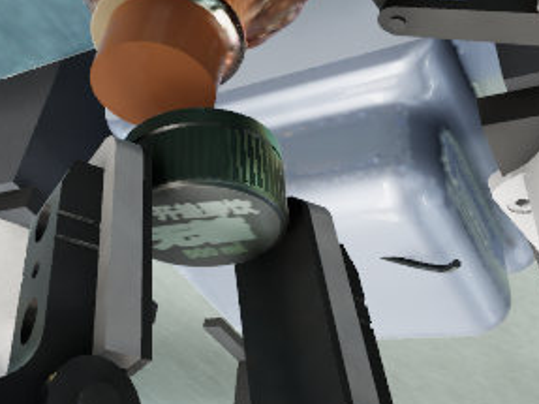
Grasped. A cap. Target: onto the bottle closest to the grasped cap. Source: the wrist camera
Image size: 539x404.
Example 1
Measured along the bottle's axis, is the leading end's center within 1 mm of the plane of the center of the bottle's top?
no
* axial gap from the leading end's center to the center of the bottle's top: 8.3 mm
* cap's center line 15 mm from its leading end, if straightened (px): (186, 224)
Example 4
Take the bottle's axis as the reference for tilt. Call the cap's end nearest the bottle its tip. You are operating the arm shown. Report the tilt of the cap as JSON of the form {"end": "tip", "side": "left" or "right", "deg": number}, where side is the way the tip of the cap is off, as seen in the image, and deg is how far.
{"end": "tip", "side": "left", "deg": 10}
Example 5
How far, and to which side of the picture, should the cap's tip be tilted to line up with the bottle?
10° to the right
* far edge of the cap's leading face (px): (186, 199)
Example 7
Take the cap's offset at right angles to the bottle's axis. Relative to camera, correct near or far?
Near
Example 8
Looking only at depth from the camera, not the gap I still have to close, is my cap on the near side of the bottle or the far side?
It's on the far side.
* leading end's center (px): (198, 157)
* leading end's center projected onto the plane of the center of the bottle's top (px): (204, 124)
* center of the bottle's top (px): (151, 89)
